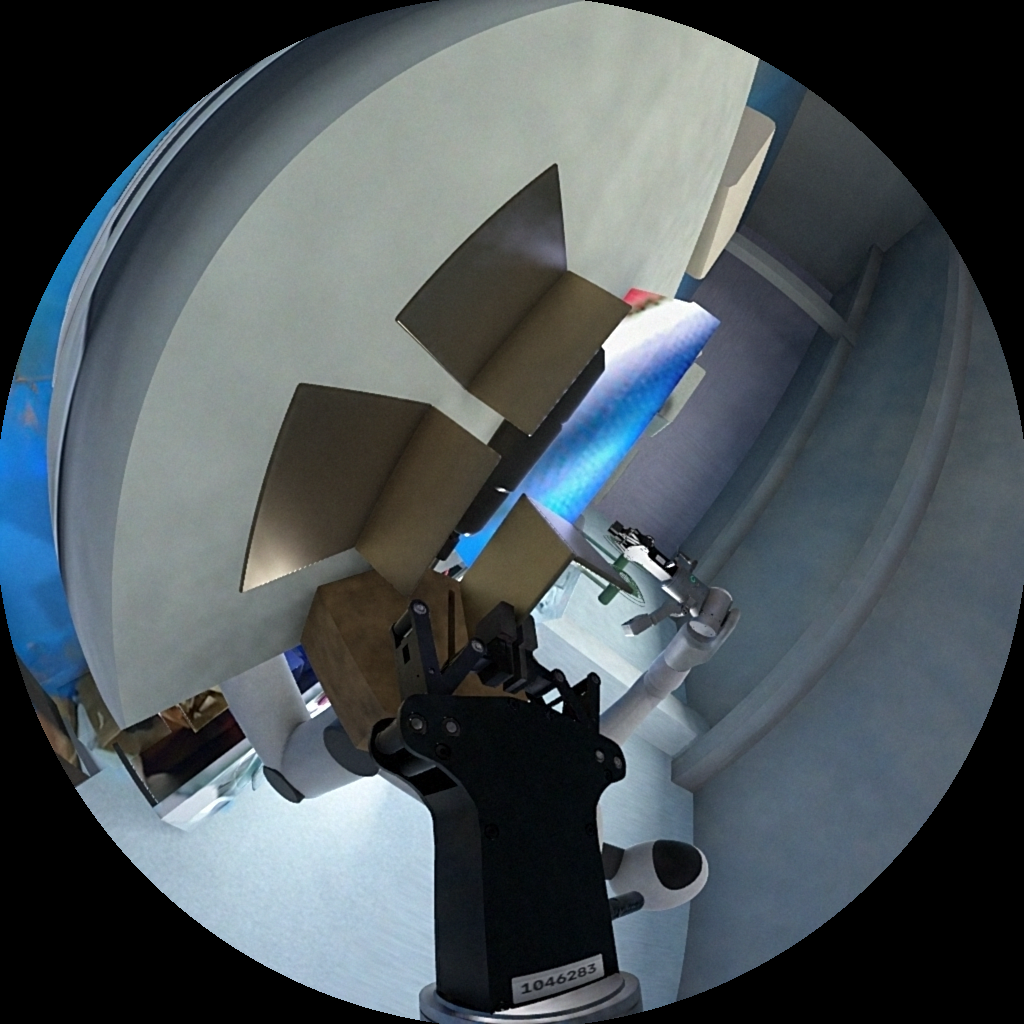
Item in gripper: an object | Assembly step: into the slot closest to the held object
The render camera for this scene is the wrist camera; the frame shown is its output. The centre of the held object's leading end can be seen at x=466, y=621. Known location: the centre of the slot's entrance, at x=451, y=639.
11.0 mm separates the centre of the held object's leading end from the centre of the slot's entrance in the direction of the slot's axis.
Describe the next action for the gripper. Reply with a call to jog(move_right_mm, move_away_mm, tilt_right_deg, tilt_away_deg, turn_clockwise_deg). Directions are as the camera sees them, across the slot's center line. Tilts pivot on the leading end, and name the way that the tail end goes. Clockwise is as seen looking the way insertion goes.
jog(-0.3, -6.6, 1, -11, -1)

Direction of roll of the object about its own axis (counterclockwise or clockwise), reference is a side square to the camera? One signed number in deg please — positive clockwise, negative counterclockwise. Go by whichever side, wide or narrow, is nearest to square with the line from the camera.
-26
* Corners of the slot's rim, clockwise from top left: x=448, y=588, x=454, y=591, x=456, y=705, x=448, y=702
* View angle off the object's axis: 62°
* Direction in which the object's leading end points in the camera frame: [-0.57, 0.80, 0.17]
